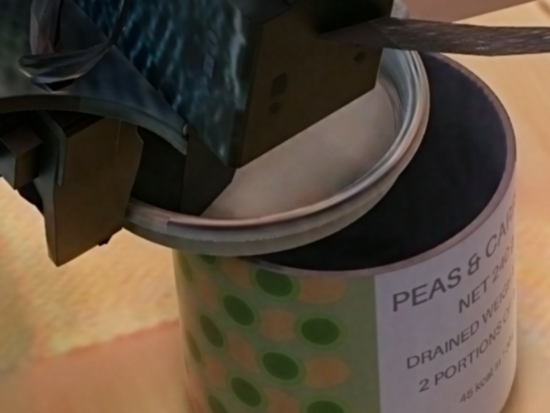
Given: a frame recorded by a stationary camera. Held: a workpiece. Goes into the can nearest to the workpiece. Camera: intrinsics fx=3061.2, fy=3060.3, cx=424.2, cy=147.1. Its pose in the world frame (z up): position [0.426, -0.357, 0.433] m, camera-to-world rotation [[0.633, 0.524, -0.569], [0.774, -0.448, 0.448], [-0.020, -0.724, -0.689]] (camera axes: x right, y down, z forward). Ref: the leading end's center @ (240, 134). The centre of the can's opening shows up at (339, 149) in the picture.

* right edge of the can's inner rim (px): (507, 138)
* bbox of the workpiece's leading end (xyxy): [69, 21, 410, 257]
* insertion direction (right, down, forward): [0.02, 0.72, 0.69]
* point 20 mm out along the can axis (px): (334, 66)
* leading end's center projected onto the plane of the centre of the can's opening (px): (245, 196)

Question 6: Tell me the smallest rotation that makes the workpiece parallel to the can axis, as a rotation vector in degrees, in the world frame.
[0, -1, 0]

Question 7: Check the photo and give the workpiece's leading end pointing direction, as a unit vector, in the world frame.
[-0.02, 0.00, -1.00]

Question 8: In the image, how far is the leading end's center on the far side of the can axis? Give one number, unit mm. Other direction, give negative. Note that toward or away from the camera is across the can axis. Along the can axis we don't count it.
-10

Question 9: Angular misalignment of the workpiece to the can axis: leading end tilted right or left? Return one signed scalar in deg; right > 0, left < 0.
-1

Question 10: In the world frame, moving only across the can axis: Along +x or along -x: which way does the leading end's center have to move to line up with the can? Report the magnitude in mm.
+x, 1 mm

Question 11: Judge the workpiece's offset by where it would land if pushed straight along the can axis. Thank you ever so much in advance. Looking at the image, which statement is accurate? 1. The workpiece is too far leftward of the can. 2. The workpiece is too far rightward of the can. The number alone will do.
1

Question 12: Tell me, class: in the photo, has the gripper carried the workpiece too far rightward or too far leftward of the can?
It has carried it too far leftward.

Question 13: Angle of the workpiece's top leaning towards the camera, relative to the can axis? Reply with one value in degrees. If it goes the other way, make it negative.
1

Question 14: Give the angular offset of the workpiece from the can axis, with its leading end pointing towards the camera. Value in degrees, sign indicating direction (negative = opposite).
-1

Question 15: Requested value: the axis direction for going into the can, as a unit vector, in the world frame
[0.00, 0.00, -1.00]
